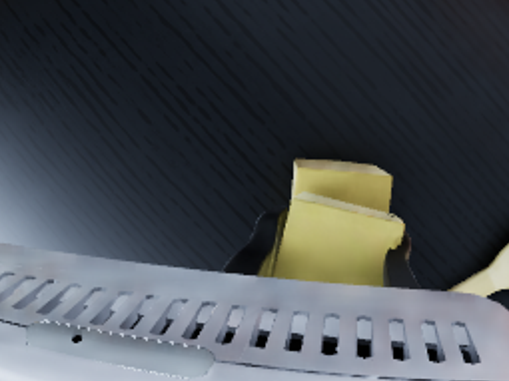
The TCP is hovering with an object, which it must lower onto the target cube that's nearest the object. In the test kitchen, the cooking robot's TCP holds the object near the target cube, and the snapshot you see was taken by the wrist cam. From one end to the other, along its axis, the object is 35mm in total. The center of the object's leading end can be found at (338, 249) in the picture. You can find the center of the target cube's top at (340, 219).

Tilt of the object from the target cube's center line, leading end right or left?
Right
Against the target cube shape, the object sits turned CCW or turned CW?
CW
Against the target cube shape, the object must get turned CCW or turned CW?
CCW
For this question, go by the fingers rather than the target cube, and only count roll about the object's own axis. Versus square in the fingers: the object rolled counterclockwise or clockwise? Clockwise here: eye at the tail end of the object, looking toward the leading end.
Clockwise
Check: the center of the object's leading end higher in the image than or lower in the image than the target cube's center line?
Lower
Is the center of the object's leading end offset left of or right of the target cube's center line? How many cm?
Left, 0.1 cm
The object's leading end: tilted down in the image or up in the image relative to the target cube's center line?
Down
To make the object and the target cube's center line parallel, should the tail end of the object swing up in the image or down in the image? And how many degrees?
Down, 6 degrees
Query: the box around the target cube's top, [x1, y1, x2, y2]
[287, 166, 393, 269]
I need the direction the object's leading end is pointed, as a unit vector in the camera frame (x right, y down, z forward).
[0.03, -0.03, 1.00]
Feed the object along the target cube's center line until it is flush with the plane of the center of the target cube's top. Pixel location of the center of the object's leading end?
(337, 245)
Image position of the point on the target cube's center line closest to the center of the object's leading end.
(341, 222)
